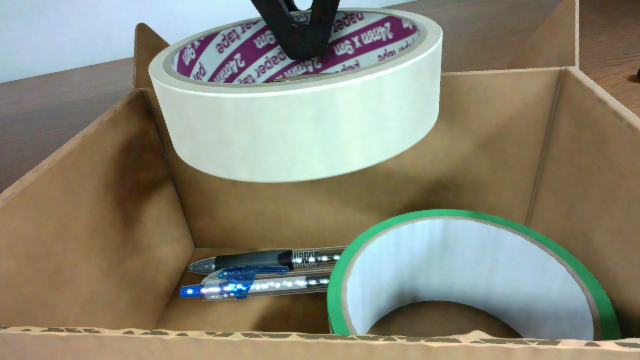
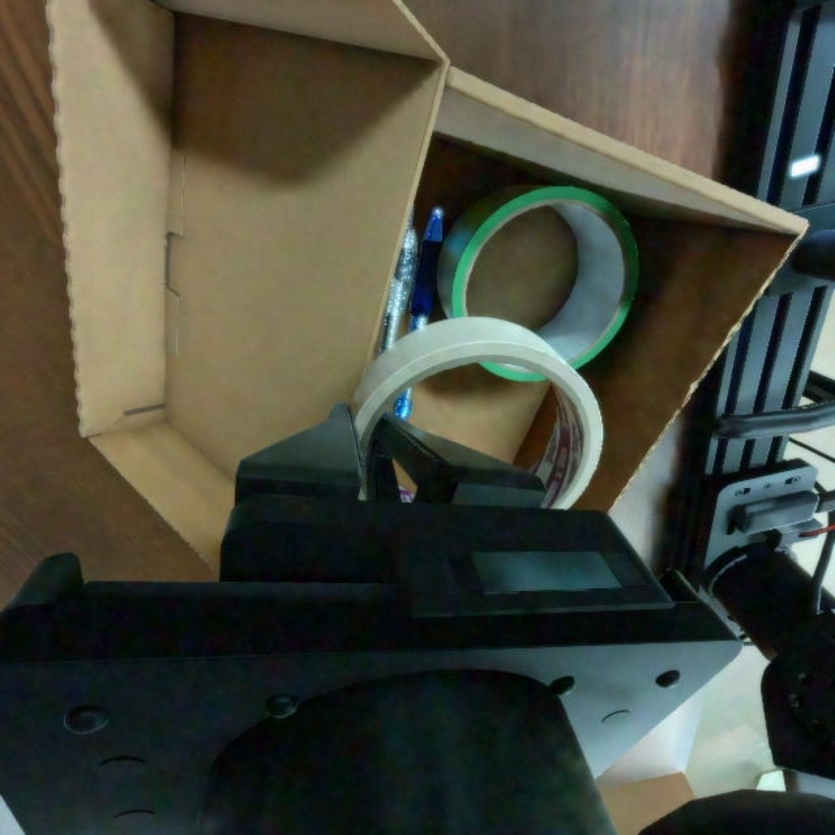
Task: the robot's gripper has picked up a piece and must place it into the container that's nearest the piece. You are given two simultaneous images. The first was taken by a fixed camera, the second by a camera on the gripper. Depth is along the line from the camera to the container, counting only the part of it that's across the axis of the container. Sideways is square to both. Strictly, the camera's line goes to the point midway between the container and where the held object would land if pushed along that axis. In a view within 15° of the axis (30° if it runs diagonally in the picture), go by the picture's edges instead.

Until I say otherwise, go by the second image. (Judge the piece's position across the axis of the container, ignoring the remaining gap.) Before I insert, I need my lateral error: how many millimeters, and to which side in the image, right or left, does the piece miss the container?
23.0 mm, left
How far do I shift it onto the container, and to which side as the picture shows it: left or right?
23.0 mm to the right
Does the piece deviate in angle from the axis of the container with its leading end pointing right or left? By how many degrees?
0.9° right
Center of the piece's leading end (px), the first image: x=304, y=111
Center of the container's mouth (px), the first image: x=326, y=156
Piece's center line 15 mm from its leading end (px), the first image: x=298, y=69
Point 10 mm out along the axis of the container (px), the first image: x=323, y=127
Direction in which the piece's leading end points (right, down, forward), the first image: [0.11, 0.83, 0.54]
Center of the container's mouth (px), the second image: x=520, y=414
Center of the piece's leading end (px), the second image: x=462, y=427
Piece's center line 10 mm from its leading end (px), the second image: x=467, y=441
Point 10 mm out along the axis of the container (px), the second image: x=528, y=426
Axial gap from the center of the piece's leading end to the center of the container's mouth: 4.7 mm
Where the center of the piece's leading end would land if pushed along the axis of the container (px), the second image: x=460, y=421
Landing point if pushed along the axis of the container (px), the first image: x=305, y=123
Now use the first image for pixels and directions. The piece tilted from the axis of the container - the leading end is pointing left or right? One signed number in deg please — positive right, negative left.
+0.8
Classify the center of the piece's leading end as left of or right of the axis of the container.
Left
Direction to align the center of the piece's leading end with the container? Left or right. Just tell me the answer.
Right
